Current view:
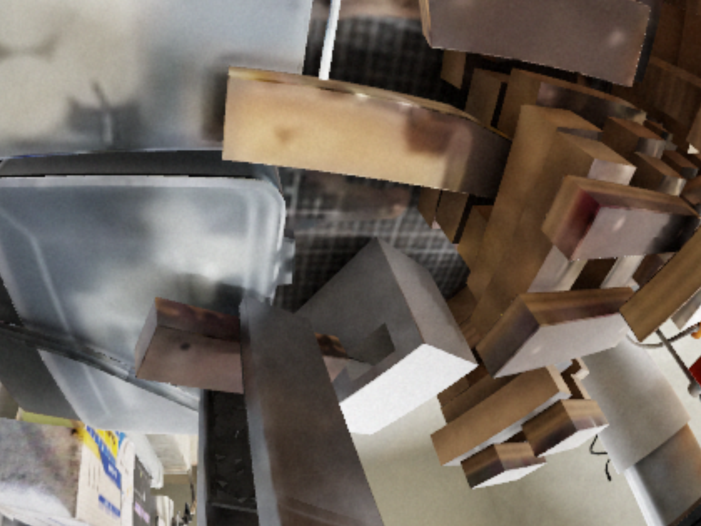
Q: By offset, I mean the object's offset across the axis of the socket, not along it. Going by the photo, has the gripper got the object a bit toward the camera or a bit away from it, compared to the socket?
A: A bit away from the camera, 3.7 mm.

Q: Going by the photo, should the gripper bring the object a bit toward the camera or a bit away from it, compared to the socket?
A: A bit toward the camera, 3.7 mm.

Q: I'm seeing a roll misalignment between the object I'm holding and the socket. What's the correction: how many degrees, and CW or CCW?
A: 11° CW

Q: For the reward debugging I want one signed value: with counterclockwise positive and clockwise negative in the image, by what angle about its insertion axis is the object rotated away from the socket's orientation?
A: 11°

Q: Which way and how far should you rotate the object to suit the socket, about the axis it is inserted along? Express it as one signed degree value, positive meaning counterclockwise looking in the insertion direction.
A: -11°

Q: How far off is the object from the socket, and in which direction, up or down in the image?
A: 10.3 mm down

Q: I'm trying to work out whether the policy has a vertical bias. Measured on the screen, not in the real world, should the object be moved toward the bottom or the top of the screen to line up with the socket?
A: Top

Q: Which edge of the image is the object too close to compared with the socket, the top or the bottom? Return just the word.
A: bottom

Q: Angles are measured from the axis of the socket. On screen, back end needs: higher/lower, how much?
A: Higher, 8°
